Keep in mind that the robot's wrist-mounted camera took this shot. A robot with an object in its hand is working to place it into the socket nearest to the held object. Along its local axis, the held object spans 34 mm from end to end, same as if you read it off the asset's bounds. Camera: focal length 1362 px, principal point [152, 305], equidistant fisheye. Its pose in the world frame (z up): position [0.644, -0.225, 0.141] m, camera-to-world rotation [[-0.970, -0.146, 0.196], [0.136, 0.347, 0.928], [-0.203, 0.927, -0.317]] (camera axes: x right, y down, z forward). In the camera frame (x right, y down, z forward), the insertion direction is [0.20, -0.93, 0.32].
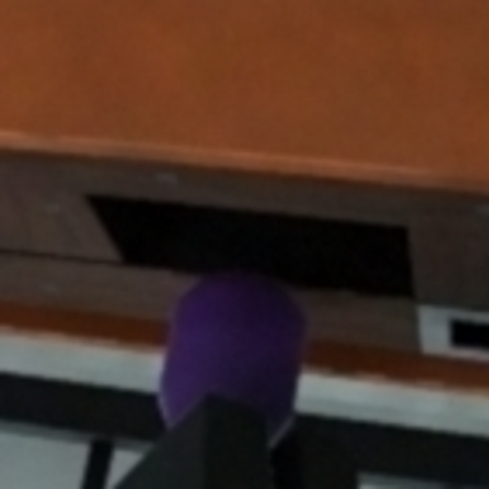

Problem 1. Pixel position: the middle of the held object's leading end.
[247, 291]
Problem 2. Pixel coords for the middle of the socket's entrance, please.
[251, 249]
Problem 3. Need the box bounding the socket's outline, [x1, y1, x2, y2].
[71, 191, 417, 303]
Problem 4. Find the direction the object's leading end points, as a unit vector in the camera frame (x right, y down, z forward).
[0.20, -0.88, 0.43]
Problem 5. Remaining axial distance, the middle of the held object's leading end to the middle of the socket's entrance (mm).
3.9 mm
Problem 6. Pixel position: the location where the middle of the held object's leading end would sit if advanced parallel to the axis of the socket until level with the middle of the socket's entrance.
[253, 259]
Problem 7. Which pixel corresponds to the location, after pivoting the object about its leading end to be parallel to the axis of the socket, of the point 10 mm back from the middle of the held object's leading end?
[231, 374]
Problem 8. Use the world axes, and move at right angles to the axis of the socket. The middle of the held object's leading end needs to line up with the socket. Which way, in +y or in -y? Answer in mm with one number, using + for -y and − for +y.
3.1
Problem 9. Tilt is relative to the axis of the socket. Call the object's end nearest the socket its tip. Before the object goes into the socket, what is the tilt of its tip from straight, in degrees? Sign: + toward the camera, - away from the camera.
-7.3°
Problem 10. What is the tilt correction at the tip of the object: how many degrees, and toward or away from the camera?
7.3° toward the camera
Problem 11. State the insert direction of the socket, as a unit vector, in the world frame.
[0.00, 0.00, -1.00]
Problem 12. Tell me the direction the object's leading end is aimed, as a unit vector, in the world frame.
[0.02, 0.12, -0.99]
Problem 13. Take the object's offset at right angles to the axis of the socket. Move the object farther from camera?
No
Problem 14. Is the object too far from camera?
Yes
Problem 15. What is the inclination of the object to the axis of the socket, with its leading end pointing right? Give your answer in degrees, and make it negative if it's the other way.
-0.2
